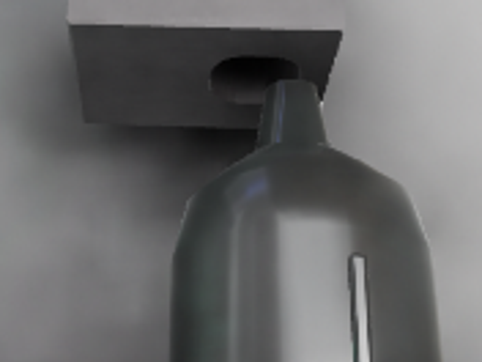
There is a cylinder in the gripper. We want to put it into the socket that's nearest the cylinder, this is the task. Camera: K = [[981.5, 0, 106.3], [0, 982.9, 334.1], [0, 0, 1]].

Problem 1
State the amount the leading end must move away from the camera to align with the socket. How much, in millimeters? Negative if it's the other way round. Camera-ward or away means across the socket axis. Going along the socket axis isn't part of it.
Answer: 2
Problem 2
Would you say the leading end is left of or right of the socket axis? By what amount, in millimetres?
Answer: Right, 7 mm
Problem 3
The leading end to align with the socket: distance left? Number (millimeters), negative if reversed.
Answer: 7
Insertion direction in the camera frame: [0.06, -0.95, 0.29]
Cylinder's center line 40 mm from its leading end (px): [296, 290]
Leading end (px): [290, 92]
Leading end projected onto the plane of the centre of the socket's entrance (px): [290, 74]
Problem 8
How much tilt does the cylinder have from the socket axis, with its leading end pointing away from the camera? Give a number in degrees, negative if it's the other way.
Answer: 0
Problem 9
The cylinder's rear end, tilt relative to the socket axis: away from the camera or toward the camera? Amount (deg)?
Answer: 0°
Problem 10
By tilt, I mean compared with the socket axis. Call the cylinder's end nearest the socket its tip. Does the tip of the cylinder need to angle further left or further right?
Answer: Further right
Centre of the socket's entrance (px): [254, 80]
